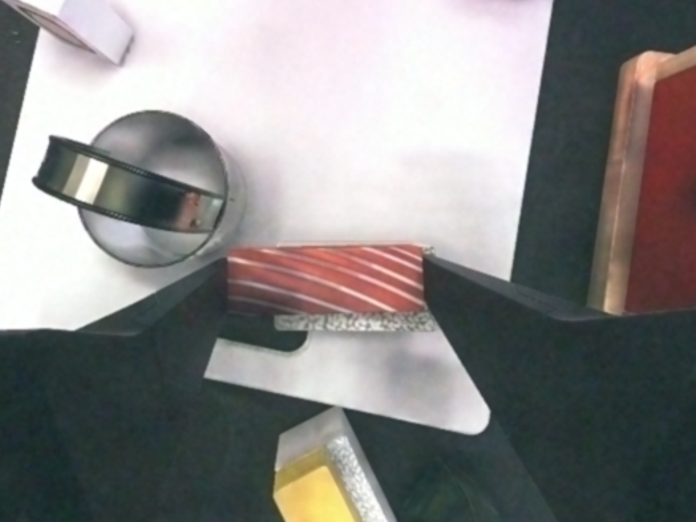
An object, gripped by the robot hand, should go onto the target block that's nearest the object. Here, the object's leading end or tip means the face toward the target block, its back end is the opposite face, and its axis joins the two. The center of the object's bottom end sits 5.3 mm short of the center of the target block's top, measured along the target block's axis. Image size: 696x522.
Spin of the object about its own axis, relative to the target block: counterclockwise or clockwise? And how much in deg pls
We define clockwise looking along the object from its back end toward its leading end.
1° counterclockwise
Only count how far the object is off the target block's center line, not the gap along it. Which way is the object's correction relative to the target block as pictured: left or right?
Right
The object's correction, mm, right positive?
13.5 mm
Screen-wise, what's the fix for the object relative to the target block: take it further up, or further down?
Take it further down on the screen.
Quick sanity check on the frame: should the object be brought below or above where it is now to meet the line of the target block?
Below
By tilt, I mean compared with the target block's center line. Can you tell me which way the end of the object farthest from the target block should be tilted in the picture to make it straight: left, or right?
Left
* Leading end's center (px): (323, 274)
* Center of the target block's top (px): (354, 288)
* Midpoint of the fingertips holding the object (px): (319, 268)
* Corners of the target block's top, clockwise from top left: (273, 244), (436, 244), (438, 333), (272, 331)
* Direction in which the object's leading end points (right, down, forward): [-0.05, 0.05, 1.00]
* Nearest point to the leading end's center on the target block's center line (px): (356, 291)
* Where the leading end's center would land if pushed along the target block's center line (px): (323, 272)
